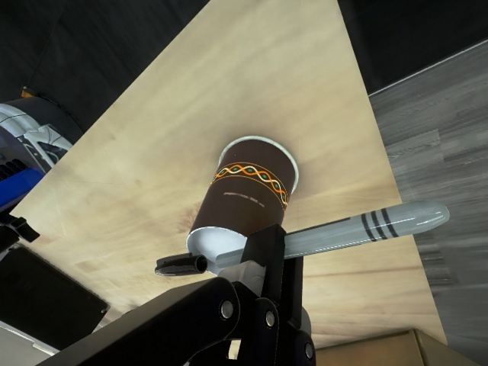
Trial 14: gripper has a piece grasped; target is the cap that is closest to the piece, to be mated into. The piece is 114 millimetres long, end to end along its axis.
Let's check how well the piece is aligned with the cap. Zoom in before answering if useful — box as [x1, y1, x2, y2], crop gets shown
[160, 210, 260, 310]
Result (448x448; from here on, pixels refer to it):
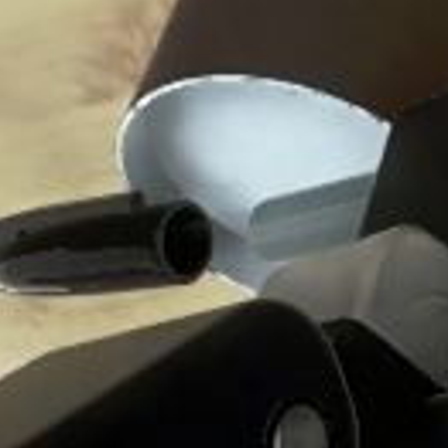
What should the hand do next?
Tilt the piece's back end 3.1° toward the bottom of the picture and 9.7° away from the viewer, pivoting on its leading end. Shift the piece 2.3 mm away from the viewer. Then push it straight in.
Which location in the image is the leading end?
[272, 230]
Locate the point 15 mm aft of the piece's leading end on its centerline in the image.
[343, 213]
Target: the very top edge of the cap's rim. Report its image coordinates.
[184, 206]
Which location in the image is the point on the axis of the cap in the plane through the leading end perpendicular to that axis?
[282, 227]
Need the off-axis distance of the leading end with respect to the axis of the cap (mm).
2.3 mm
